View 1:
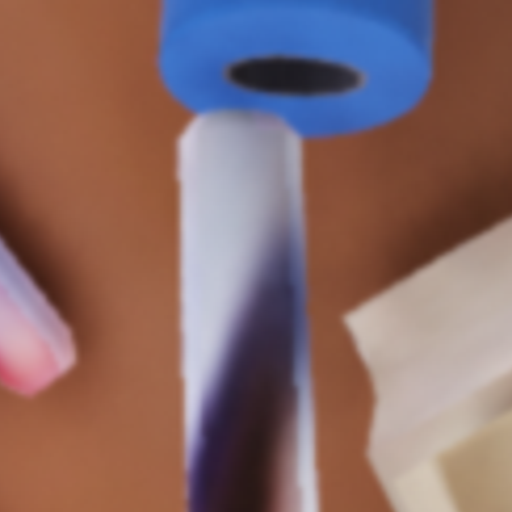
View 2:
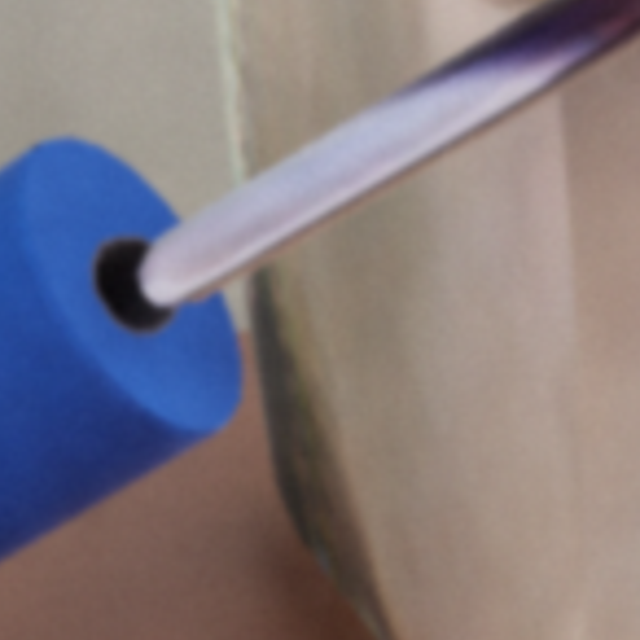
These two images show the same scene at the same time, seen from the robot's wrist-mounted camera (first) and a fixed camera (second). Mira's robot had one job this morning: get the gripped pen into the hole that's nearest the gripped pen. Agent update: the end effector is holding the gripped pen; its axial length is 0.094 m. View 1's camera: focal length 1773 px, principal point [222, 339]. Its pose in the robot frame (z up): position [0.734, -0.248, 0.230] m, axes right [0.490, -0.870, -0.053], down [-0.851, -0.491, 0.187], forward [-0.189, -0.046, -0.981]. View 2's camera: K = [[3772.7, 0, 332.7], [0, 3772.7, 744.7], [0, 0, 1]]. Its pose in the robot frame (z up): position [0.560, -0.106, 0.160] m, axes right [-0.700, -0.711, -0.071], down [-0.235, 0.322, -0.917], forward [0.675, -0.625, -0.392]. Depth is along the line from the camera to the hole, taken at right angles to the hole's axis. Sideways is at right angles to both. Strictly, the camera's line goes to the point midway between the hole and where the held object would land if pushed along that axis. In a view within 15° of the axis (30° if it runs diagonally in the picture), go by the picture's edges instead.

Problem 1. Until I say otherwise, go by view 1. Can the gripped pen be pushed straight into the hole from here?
Not yet. Swing the gripped pen's tail end 4 deg left, pivoting on its leading end. Move the gripped pen 0.0040 m right and 0.0005 m towards the camera. Then guide it straight in.
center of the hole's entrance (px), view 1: [294, 76]
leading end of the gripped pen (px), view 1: [238, 118]
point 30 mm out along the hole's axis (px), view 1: [277, 464]
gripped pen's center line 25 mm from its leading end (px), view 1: [248, 442]
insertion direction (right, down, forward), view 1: [0.05, -0.94, 0.34]
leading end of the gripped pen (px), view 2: [160, 281]
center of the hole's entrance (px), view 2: [136, 283]
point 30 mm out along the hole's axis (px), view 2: [536, 32]
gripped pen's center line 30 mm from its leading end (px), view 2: [582, 19]
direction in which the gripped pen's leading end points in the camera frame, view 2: [-0.81, 0.44, 0.39]
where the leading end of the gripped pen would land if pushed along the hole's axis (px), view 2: [116, 308]
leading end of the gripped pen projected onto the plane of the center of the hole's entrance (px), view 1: [240, 77]
